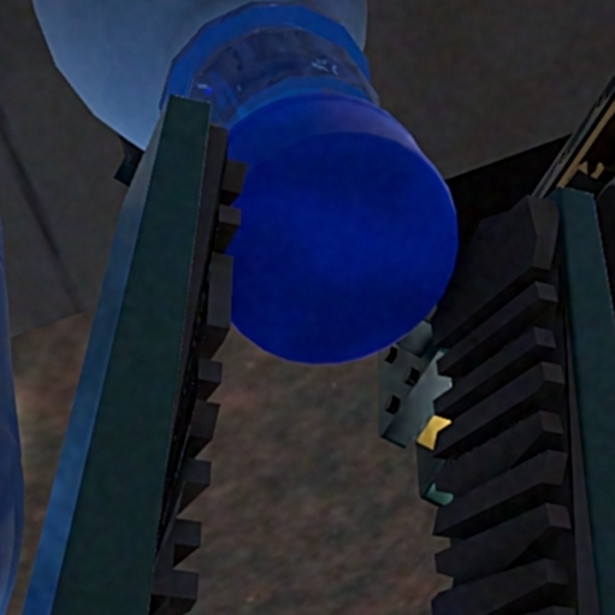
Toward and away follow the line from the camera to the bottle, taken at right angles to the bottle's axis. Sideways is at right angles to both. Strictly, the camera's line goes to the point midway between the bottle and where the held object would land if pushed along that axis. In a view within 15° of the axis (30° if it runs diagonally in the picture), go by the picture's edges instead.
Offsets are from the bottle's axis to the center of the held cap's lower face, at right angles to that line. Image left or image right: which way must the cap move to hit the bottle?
Image right

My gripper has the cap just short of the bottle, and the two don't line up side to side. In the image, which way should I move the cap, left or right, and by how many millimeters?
Right, 2.0 mm

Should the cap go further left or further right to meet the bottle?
right

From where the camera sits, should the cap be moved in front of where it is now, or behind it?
behind

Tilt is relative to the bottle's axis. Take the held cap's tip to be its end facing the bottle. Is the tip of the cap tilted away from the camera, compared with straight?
Yes

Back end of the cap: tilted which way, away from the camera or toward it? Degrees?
Toward the camera, 8°
